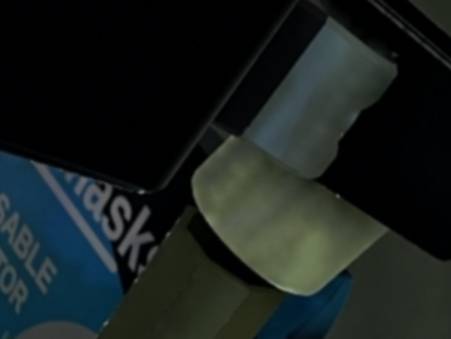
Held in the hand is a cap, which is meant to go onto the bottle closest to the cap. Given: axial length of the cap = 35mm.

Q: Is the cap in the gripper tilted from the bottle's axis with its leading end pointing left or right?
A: Left

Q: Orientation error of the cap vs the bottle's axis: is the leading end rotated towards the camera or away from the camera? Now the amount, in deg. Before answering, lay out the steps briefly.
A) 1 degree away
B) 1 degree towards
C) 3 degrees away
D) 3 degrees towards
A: If it were straight, the cap would be seen about 68° from end-on
It's seen about 71° from end-on
Its tail end leans 71 - 68 = 3° away from the camera, so its leading end points towards the camera
Answer: D

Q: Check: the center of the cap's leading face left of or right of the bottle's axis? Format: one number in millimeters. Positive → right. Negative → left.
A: 0.8
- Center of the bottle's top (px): [237, 250]
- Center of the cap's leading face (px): [254, 236]
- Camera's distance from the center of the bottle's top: 14.2 cm
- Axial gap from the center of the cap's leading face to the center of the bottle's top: 4.1 mm
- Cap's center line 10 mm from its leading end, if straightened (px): [291, 186]
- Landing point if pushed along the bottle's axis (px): [239, 256]
